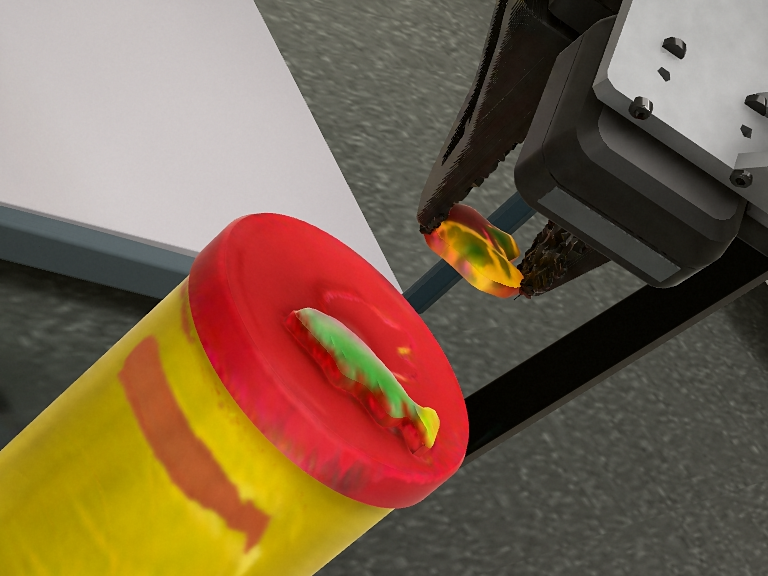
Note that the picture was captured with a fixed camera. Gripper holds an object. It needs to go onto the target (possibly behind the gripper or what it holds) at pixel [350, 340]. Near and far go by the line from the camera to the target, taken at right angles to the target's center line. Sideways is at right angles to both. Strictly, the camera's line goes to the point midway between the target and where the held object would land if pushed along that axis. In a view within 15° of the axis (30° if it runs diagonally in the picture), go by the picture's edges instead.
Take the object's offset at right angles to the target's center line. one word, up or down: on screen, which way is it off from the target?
down
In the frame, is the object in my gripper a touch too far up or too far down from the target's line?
down
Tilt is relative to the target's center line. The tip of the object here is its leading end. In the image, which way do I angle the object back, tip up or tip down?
Tip up
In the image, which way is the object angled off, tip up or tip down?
Tip down
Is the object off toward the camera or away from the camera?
toward the camera
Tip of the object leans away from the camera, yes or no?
Yes
